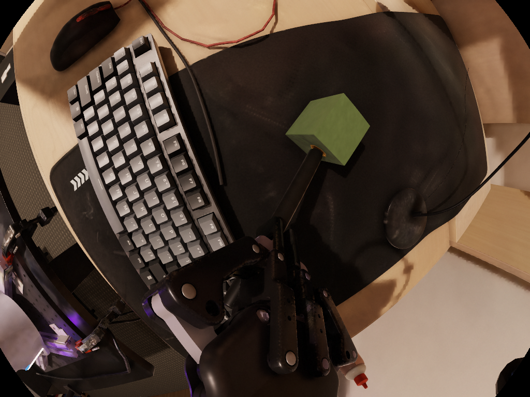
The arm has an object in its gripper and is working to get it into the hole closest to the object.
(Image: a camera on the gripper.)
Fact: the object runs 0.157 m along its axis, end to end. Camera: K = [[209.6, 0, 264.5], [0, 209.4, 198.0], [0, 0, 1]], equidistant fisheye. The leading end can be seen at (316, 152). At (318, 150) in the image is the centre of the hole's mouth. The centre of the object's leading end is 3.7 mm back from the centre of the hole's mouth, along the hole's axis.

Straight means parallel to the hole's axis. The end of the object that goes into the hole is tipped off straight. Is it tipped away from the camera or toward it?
away
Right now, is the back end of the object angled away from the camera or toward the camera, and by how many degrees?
Toward the camera, 25.6 degrees
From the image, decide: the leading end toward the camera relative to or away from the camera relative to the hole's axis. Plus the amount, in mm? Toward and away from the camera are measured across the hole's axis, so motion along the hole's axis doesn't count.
Can't tell exactly from this view: probably between 8.0 mm toward and 8.0 mm away. I'd look again from closer, or from another side.
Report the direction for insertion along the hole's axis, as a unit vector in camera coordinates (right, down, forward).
[0.59, -0.81, -0.05]
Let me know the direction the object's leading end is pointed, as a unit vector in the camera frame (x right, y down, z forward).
[0.48, -0.78, 0.39]
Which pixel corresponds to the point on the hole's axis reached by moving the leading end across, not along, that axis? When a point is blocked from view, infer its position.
(316, 153)
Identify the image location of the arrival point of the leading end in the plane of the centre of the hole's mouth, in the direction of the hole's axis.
(318, 149)
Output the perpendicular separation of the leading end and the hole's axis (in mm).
3.1 mm
